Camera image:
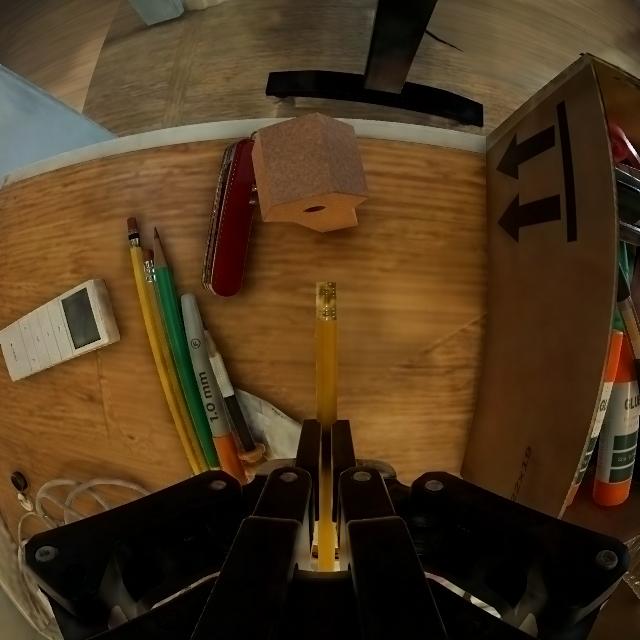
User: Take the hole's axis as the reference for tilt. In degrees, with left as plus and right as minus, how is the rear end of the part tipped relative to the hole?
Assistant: +10°
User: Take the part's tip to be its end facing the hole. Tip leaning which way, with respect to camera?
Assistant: Away from the camera.
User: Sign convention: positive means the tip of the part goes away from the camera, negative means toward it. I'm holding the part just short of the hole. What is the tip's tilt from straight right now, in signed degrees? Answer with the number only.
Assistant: 2
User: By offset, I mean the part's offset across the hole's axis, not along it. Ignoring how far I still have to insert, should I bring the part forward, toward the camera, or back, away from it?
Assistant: I should bring it back.
